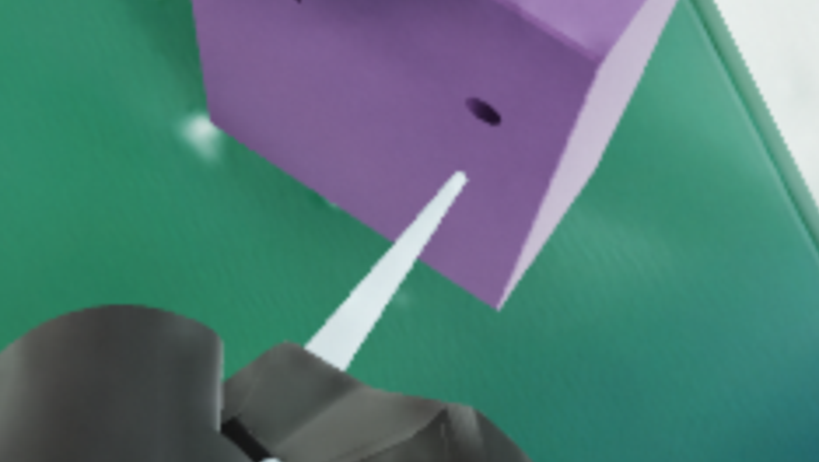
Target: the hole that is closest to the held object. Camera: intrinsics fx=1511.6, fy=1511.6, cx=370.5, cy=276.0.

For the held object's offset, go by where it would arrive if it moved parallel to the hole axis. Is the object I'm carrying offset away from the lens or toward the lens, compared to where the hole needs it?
It's offset toward the lens.
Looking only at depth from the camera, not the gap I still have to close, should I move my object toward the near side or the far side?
Toward the far side.
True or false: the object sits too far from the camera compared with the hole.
False
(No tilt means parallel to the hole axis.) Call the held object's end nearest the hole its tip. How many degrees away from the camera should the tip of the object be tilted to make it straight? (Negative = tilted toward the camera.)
-10°
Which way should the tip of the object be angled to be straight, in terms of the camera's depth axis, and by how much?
Toward the camera, 10°
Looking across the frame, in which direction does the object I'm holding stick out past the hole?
To the right.
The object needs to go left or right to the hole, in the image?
Left
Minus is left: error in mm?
2.4 mm
